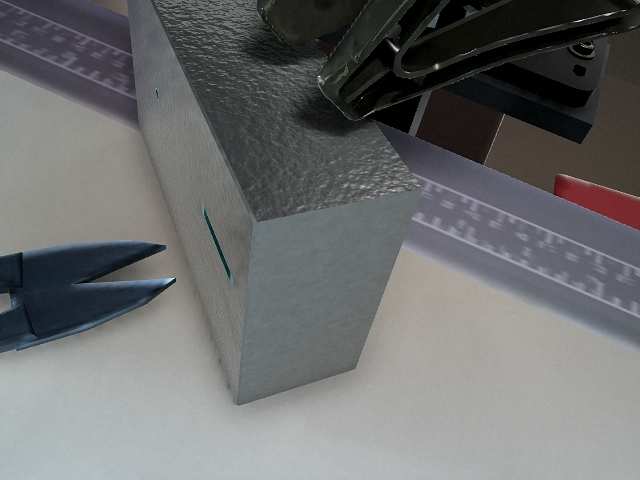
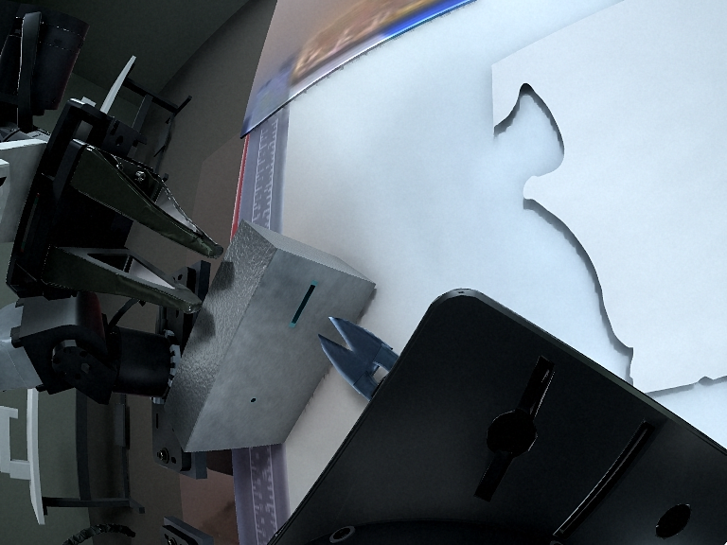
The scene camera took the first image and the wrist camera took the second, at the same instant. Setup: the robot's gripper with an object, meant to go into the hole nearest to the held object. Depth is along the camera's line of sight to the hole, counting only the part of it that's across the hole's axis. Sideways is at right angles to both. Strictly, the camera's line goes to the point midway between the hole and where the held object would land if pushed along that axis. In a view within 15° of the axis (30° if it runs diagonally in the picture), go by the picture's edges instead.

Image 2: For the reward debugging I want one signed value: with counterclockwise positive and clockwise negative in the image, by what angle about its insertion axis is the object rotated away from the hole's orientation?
-7°

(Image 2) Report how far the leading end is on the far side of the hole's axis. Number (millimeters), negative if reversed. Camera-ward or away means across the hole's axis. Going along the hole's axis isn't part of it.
9.7

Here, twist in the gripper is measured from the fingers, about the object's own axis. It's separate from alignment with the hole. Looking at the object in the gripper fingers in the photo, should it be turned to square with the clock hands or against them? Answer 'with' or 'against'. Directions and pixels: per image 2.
against

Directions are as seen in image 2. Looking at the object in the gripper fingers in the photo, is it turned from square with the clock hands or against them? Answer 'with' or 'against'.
with

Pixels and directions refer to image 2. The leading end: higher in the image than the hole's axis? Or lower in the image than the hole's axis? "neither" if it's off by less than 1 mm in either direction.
neither

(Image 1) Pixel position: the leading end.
[170, 263]

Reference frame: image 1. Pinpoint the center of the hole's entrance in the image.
[216, 243]

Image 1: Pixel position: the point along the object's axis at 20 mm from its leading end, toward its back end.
[86, 283]

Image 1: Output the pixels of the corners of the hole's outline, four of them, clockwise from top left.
[204, 207], [230, 273], [230, 281], [204, 216]

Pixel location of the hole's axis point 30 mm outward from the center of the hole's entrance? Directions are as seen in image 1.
[84, 271]

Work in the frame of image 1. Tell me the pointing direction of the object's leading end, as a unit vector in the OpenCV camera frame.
[0.91, -0.23, 0.34]

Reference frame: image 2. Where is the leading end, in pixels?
[323, 325]

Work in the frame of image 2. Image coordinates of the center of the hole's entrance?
[303, 304]

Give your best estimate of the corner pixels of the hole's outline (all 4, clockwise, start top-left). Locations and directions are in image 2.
[311, 284], [315, 285], [295, 323], [290, 322]

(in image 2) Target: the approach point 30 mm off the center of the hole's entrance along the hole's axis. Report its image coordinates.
[341, 339]

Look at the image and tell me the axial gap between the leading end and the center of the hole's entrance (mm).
10.2

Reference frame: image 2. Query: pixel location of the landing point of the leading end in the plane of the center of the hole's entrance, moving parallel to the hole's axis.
[312, 314]

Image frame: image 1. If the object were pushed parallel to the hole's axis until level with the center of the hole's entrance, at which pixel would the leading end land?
[211, 254]

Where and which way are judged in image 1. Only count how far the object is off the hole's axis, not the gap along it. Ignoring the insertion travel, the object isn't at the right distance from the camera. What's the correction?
Bring it closer to the camera.

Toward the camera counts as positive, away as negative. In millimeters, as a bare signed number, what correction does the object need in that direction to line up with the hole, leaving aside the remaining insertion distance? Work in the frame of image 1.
9.4
